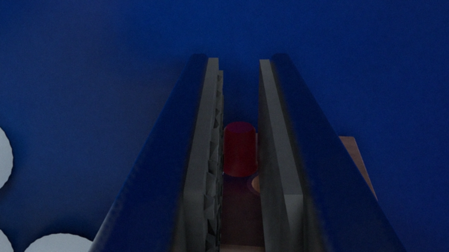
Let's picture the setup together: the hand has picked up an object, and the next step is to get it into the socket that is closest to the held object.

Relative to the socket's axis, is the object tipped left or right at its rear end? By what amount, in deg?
1 degree right
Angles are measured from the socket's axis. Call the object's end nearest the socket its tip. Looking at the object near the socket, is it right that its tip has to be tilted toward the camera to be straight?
Yes
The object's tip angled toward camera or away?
away
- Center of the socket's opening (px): (277,183)
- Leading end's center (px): (239,167)
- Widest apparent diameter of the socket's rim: 51 px
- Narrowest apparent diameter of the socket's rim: 25 px
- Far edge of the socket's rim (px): (276,171)
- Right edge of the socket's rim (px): (303,184)
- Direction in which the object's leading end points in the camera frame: [0.01, 0.90, 0.43]
